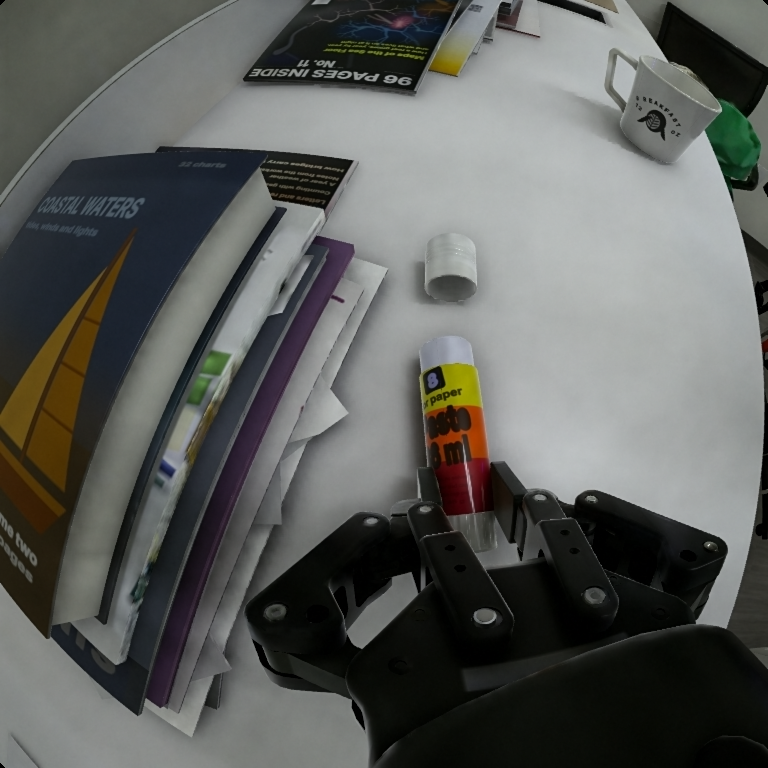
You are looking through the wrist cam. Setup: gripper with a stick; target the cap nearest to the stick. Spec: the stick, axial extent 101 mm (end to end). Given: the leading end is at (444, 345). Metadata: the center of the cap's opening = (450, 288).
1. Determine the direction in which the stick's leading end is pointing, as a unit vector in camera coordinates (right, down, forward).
[-0.06, -0.94, 0.33]
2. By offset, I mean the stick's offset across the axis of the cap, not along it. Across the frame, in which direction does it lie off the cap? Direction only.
left
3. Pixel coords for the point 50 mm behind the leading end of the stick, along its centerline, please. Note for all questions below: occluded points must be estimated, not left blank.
(456, 442)
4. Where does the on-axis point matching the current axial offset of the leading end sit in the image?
(450, 345)
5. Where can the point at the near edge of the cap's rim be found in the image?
(451, 275)
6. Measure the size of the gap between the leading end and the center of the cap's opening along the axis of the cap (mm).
34.0 mm
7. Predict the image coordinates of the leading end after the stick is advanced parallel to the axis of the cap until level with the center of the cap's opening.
(445, 289)
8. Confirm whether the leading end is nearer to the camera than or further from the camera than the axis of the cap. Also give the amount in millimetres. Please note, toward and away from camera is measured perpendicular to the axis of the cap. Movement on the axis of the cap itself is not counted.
further, 0.3 mm
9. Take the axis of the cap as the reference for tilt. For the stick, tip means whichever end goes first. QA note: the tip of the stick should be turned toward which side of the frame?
Right
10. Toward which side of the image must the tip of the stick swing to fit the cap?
Right
